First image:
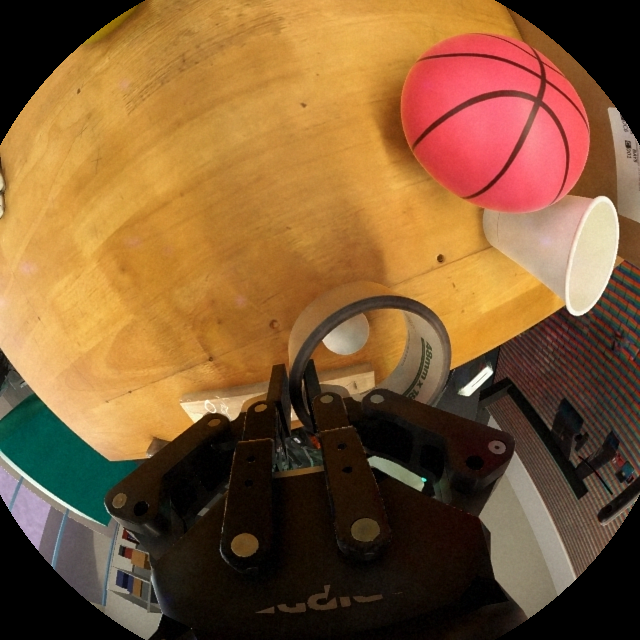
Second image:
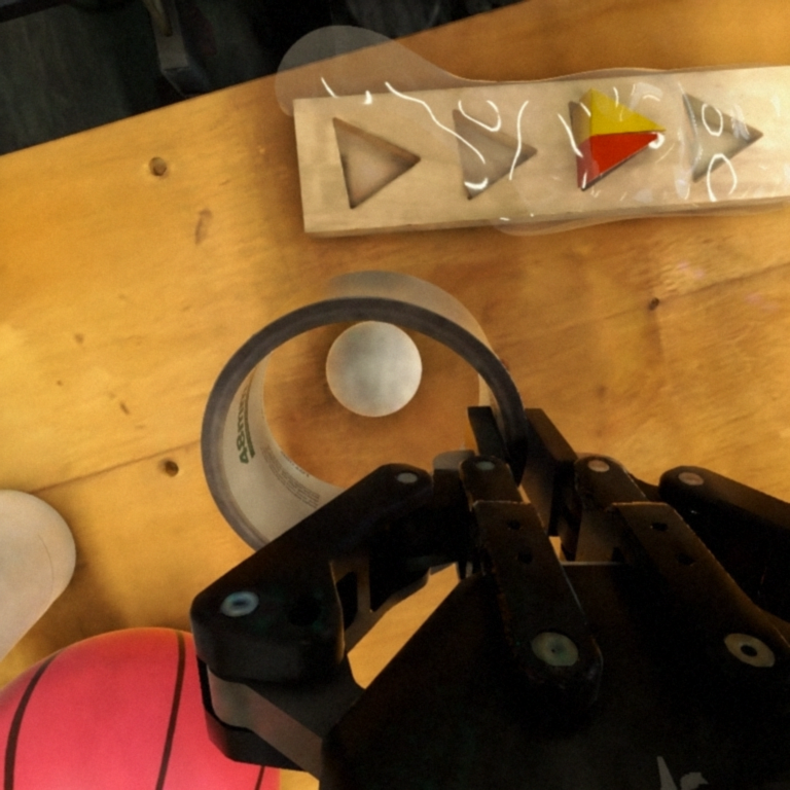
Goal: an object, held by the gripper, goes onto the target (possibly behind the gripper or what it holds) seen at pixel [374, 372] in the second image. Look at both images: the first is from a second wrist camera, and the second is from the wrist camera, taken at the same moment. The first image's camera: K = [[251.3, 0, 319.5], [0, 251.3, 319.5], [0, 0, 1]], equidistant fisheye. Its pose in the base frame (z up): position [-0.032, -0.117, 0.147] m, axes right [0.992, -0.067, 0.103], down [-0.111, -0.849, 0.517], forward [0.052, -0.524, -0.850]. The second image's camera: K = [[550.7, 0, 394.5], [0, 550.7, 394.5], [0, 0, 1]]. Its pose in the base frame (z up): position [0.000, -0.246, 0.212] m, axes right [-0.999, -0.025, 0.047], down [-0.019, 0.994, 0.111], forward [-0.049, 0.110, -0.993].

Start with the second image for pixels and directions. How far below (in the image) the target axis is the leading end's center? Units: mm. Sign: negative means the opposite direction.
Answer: 7.3
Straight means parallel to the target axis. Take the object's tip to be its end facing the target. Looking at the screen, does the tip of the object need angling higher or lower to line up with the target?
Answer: Lower
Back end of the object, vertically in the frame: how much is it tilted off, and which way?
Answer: 14°, down
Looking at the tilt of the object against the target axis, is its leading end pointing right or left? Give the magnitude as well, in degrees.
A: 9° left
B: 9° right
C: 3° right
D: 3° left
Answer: C
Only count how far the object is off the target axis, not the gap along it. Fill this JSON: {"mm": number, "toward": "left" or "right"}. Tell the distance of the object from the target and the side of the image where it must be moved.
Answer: {"mm": 1.9, "toward": "right"}
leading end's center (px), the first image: (355, 347)
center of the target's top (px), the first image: (349, 344)
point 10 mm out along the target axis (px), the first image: (352, 352)
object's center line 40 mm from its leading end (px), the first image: (375, 375)
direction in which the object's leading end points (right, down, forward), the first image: [-0.14, -0.29, 0.95]
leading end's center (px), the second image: (369, 395)
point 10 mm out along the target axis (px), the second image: (374, 374)
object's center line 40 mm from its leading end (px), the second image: (361, 442)
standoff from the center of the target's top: 13.9 mm
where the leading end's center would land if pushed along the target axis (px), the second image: (369, 391)
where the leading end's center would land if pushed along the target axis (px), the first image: (351, 336)
